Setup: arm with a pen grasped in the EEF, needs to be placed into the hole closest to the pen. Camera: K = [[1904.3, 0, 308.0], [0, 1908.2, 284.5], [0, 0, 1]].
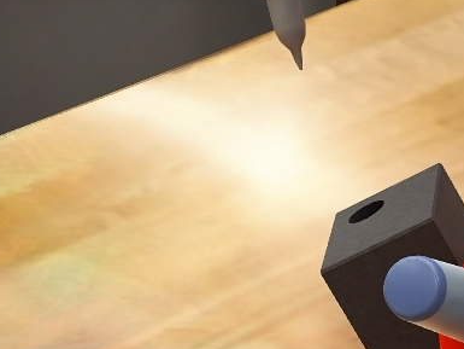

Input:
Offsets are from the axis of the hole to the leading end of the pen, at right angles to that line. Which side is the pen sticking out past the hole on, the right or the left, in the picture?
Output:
right

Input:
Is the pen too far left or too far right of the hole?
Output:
right

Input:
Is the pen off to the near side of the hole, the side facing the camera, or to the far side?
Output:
near

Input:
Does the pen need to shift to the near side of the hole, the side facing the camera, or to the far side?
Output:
far

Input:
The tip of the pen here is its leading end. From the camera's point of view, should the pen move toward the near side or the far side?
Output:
Toward the far side.

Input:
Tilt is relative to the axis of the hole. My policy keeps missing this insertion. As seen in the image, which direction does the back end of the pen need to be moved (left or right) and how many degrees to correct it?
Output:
Left, 15 degrees

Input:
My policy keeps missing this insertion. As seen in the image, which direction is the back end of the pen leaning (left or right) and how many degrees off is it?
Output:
Right, 15 degrees

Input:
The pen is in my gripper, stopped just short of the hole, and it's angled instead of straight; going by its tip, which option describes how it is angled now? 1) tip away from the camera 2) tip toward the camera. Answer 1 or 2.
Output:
2

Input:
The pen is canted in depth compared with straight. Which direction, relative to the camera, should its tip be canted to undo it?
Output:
Away from the camera
